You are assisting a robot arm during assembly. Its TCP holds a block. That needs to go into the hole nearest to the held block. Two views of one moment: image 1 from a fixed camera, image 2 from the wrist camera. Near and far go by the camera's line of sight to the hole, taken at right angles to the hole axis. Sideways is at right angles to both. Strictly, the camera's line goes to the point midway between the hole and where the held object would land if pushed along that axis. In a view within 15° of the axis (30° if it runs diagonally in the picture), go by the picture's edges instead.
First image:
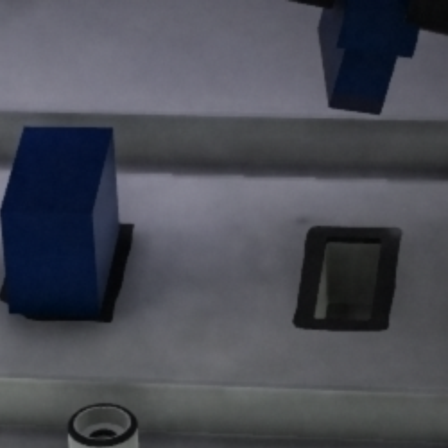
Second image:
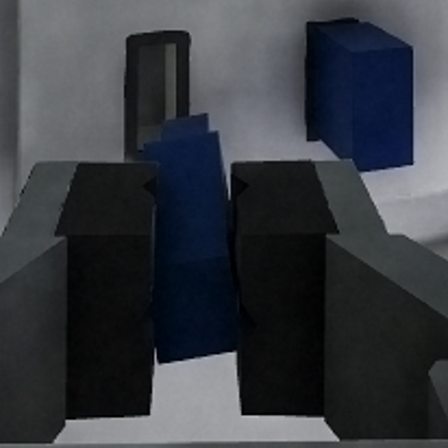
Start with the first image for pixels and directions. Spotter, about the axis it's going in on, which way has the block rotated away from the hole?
Counterclockwise

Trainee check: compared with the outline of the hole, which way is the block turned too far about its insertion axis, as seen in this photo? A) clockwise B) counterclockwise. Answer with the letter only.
B

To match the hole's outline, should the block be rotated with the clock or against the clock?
with

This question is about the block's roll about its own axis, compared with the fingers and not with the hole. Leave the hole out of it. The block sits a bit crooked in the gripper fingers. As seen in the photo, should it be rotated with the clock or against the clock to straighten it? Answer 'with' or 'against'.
with

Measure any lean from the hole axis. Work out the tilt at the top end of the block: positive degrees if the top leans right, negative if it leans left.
+14°

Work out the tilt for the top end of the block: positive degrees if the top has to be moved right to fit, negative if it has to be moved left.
-14°

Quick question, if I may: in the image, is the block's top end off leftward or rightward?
It is off 14° rightward.

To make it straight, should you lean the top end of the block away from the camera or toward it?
away

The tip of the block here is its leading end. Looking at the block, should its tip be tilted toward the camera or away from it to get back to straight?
toward

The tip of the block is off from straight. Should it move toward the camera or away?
toward
